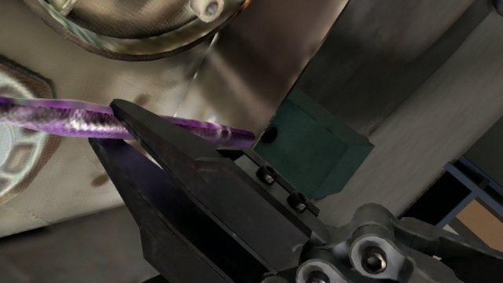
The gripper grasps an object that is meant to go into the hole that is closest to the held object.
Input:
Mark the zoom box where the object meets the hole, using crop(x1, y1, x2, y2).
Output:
crop(190, 80, 310, 200)
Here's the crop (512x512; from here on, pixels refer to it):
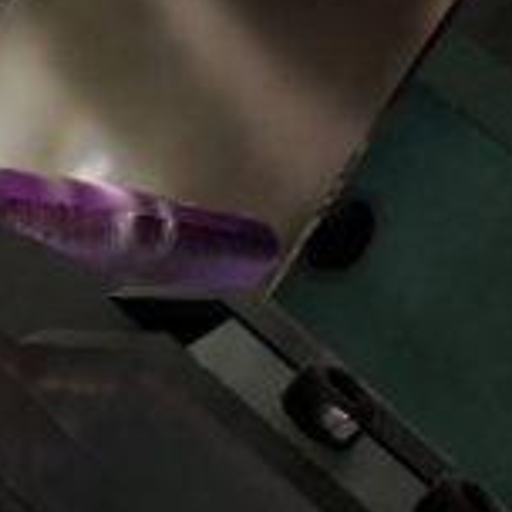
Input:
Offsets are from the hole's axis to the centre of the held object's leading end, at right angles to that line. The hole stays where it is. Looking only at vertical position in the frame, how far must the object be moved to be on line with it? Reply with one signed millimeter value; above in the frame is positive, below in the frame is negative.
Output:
+2.6 mm
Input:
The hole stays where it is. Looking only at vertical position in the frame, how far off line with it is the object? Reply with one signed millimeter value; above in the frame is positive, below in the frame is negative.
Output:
-2.6 mm
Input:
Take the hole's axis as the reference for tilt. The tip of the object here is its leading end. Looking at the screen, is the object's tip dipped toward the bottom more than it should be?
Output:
Yes
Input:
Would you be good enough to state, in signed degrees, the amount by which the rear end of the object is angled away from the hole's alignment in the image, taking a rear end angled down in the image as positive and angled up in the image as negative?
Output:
-3°
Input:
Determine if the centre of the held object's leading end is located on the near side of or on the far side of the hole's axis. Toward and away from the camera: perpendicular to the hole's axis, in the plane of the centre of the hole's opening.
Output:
Near side
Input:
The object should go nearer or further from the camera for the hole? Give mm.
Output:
Further, 2.4 mm.
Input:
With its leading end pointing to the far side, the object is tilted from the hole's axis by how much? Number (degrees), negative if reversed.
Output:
5
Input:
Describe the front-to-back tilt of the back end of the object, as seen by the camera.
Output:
Leaning toward the camera
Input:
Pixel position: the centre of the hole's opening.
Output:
(339, 236)
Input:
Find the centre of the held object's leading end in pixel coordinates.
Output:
(268, 258)
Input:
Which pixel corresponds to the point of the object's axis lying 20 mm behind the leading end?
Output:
(170, 247)
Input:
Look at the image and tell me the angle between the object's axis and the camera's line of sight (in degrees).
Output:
27
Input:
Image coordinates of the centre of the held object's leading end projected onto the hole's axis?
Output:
(249, 233)
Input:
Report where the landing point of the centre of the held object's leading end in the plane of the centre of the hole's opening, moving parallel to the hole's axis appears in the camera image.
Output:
(357, 259)
